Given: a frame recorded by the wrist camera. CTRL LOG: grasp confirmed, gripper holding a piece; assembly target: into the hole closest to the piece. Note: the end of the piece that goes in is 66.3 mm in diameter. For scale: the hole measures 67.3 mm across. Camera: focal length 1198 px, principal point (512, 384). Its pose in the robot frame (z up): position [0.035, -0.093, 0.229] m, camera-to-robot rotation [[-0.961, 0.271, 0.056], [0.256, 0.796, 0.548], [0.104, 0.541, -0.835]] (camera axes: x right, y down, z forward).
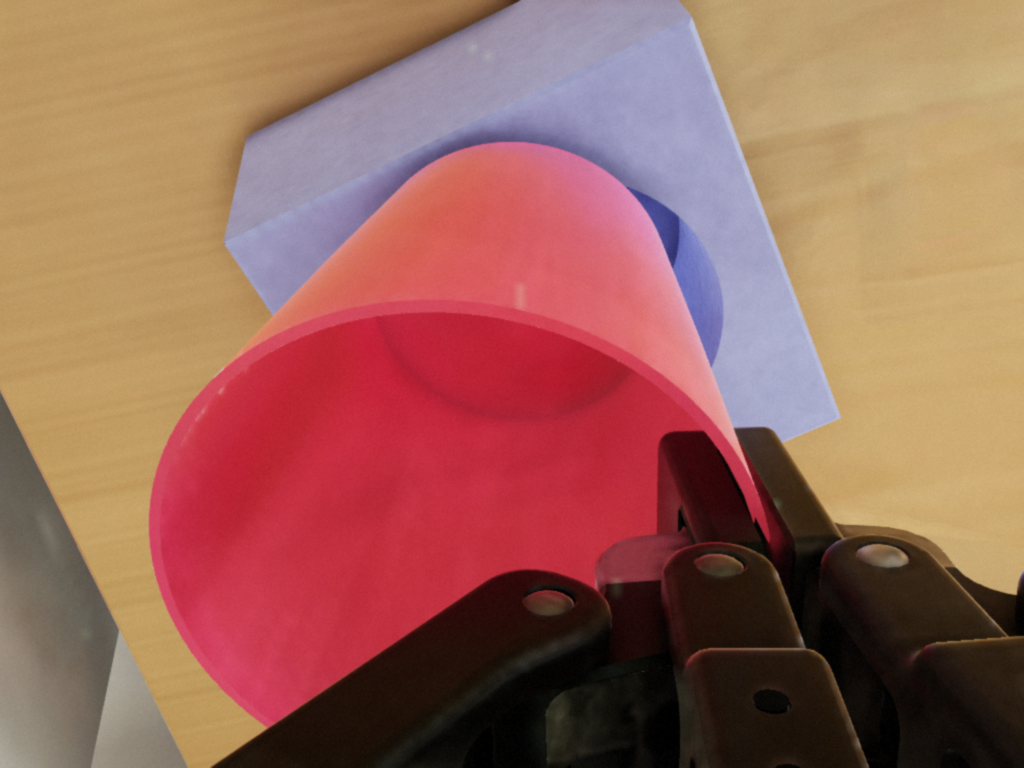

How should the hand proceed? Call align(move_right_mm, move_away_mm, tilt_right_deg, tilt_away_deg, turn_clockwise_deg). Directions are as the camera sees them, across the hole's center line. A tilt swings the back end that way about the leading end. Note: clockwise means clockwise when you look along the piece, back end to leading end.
align(5.2, 16.8, 10, 5, 0)
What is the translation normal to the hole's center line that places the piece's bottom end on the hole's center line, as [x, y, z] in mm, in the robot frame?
[-4.5, 17.0, 0.0]
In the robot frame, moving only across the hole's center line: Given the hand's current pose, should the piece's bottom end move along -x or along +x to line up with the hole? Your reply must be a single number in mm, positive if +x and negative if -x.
-5
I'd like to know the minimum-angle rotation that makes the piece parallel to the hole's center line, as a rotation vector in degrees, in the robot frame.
[-6, -10, 0]
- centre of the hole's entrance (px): (555, 336)
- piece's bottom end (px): (516, 287)
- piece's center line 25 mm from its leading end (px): (502, 352)
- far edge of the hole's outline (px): (587, 466)
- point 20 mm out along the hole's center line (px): (570, 391)
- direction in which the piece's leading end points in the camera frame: [0.09, -0.50, 0.86]
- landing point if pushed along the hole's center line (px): (511, 269)
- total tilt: 11.7°
